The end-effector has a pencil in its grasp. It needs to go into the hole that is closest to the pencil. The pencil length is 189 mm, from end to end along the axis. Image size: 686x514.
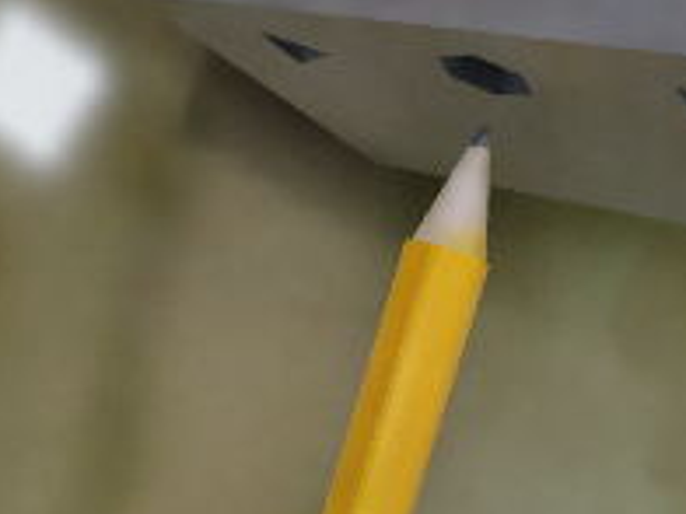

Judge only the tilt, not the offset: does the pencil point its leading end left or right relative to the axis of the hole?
Left
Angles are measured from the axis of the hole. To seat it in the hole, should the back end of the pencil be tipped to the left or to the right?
left
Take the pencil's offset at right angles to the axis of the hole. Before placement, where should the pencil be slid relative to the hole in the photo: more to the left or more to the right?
It should be slid more to the left.
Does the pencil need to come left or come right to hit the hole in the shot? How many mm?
Left, 2 mm
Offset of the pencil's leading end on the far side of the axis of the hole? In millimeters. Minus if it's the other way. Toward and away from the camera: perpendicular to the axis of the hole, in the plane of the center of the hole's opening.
-1
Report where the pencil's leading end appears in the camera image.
(486, 127)
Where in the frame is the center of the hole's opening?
(485, 76)
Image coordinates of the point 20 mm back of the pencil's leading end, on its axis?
(418, 347)
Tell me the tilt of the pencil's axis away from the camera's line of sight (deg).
77
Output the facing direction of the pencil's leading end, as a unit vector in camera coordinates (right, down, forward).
[0.29, -0.95, -0.14]
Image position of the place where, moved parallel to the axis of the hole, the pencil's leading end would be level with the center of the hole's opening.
(503, 79)
